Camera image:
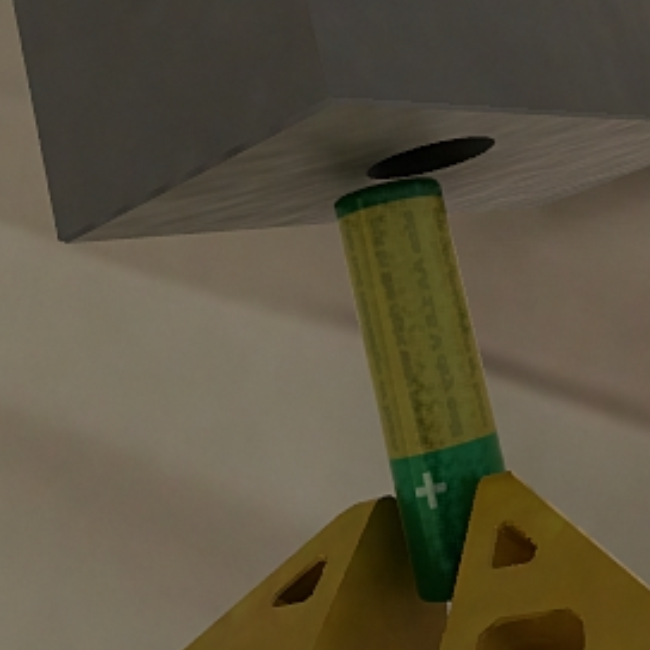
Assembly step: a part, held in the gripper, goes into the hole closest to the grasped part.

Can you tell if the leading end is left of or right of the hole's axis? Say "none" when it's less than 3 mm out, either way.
left
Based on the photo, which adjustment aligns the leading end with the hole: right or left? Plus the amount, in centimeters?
right, 0.65 cm
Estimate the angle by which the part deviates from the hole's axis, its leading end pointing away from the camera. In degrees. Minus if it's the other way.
-1
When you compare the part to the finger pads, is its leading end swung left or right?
right
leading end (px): [385, 186]
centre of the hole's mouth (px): [431, 158]
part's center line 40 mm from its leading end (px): [457, 507]
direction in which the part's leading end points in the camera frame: [-0.24, -0.96, 0.16]
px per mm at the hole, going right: 7.9
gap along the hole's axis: 0.20 cm
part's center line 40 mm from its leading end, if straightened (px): [465, 506]
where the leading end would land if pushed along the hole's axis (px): [381, 171]
